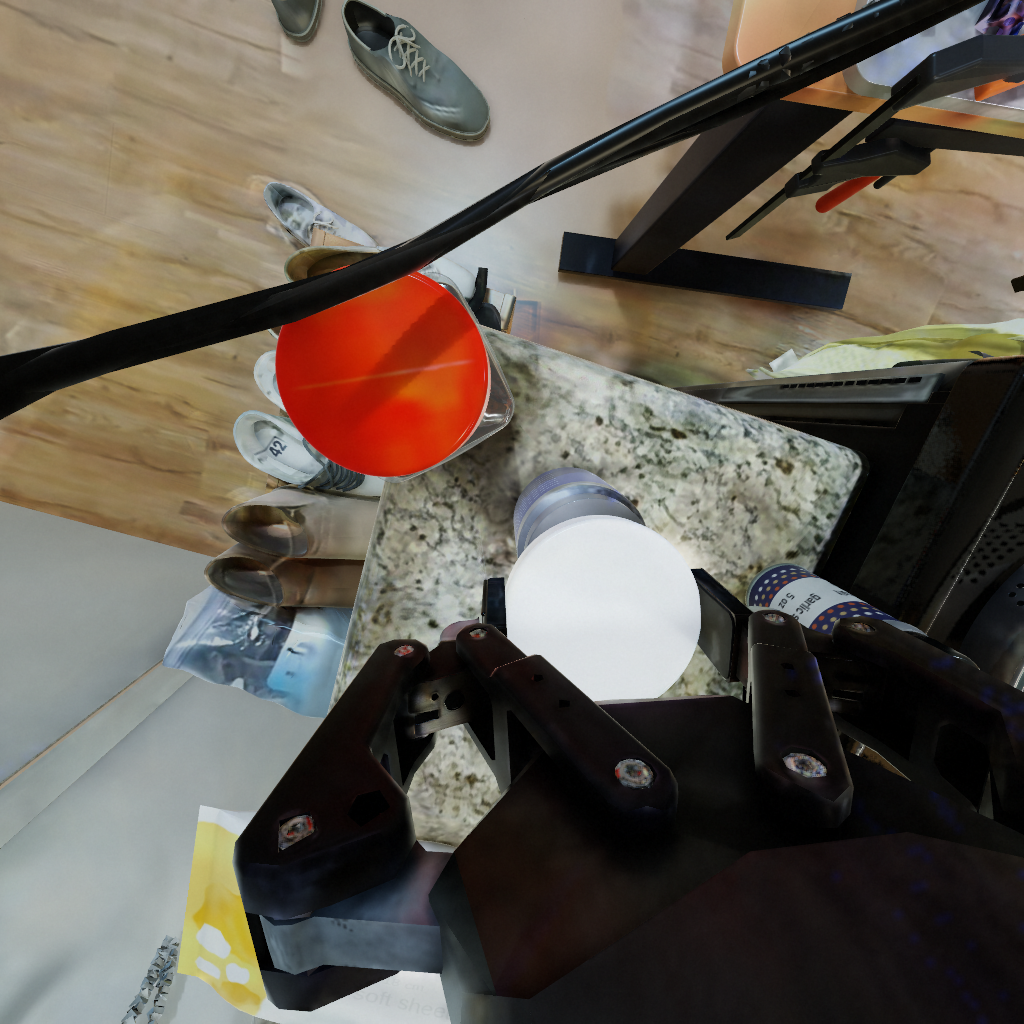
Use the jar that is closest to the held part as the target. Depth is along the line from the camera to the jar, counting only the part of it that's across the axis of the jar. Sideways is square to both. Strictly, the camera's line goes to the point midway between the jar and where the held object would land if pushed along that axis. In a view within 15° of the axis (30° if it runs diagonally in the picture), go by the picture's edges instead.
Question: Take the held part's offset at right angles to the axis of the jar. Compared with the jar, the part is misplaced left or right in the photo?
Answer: Left
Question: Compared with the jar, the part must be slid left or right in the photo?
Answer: Right
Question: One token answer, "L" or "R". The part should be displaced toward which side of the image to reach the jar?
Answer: R
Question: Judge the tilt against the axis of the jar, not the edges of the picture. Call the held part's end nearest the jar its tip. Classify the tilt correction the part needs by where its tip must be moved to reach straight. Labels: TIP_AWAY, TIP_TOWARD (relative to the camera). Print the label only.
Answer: TIP_TOWARD
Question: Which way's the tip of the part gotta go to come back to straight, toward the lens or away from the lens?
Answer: Toward
